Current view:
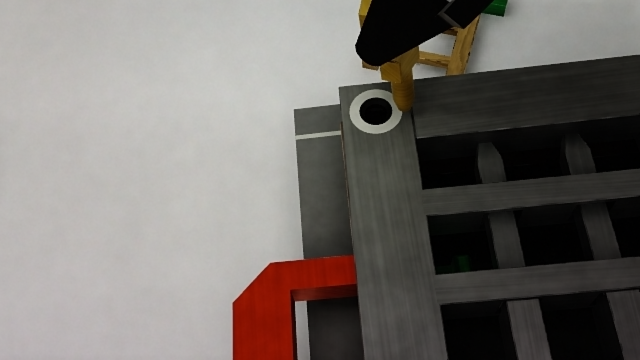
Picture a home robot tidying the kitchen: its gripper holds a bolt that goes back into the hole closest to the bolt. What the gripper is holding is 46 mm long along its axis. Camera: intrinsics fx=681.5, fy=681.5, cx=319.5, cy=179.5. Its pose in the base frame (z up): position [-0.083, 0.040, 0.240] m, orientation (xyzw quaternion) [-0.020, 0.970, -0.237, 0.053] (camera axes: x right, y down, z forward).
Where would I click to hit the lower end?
[404, 108]

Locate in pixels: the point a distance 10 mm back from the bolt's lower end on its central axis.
[401, 79]

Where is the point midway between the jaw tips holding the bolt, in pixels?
[392, 30]

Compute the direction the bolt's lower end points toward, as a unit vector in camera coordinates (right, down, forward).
[0.16, 0.69, 0.70]

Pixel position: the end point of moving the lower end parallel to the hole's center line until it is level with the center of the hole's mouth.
[404, 114]

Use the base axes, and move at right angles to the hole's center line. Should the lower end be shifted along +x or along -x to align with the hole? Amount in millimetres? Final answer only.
8 mm +x

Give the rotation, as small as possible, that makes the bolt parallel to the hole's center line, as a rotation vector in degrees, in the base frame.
[-16, -6, 0]

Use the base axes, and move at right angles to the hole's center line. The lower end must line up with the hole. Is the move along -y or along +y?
-y

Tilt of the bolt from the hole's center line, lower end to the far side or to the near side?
Near side

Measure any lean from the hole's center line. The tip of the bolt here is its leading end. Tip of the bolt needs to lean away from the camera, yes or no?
Yes

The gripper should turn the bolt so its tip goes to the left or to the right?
So the tip goes to the left.

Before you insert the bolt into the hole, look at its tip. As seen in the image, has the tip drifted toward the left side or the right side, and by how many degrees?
The right side, 5.1 degrees

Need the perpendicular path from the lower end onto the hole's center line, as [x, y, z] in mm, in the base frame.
[8.1, -1.1, 0.0]

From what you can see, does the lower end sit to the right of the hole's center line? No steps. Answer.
Yes

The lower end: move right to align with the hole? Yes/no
No

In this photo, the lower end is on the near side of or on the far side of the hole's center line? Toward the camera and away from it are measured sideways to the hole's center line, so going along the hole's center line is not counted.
Near side

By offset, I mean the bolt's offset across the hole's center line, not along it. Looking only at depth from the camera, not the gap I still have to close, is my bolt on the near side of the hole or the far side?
It's on the near side.

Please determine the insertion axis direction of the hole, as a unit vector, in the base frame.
[0.00, 0.00, -1.00]
